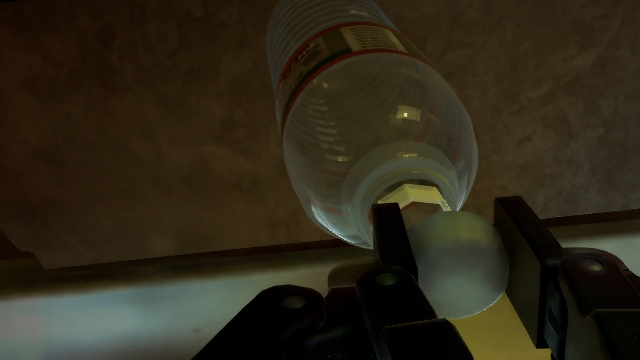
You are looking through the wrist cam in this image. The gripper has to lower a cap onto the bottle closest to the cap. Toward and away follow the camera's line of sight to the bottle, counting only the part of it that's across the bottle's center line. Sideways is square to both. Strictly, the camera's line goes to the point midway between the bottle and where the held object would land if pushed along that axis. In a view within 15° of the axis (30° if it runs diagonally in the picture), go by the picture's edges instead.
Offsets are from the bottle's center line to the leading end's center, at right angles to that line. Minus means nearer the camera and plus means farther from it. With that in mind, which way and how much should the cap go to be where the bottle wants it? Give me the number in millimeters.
-3.1 mm

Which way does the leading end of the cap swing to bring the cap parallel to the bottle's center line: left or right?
Left

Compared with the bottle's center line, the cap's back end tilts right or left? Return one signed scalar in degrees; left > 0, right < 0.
7

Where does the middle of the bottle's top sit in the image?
[417, 231]

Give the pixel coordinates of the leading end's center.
[447, 254]

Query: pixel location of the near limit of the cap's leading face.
[428, 214]

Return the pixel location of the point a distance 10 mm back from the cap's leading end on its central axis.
[455, 279]

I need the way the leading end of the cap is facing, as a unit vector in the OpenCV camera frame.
[-0.01, -0.52, 0.85]

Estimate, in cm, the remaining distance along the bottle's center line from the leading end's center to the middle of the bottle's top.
1.05 cm

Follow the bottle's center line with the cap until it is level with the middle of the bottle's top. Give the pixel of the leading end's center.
[436, 232]
